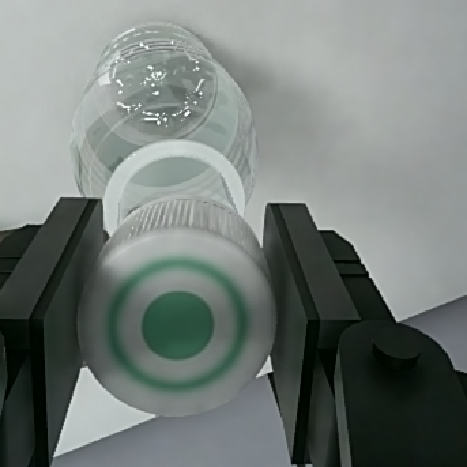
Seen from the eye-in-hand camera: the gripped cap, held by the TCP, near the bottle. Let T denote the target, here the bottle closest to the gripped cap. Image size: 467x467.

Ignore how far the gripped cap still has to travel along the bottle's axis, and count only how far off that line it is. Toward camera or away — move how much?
1.8 mm toward the camera.

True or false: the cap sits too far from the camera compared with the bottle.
True

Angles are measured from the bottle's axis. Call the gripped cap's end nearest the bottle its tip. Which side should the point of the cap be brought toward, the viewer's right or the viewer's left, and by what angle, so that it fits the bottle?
The viewer's left, 6°

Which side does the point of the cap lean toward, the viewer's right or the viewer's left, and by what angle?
The viewer's right, 6°

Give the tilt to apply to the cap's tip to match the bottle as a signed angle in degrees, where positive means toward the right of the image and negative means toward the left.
-6°

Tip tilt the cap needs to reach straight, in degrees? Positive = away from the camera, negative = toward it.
-10°

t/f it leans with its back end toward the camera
true

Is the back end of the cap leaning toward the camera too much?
Yes
